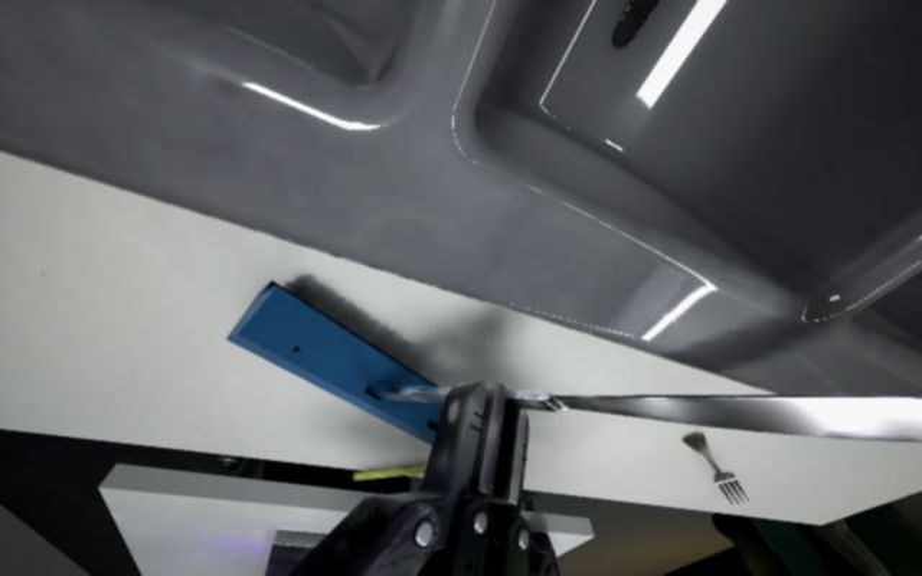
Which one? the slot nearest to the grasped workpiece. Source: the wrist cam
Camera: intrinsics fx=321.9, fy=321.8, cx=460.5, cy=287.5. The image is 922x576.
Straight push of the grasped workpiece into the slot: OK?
Not yet. Shift the grasped workpiece 2 mm to the near side. Then push it straight in.
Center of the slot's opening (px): (374, 392)
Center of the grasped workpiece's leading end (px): (378, 392)
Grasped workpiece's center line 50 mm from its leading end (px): (433, 394)
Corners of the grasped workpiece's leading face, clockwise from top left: (373, 385), (386, 393), (383, 399), (370, 391)
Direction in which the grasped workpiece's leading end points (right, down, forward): [-0.70, 0.20, 0.68]
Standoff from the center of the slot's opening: 2 mm
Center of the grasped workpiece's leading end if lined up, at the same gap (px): (375, 392)
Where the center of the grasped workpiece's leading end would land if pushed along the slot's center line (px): (377, 392)
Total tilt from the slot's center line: 1°
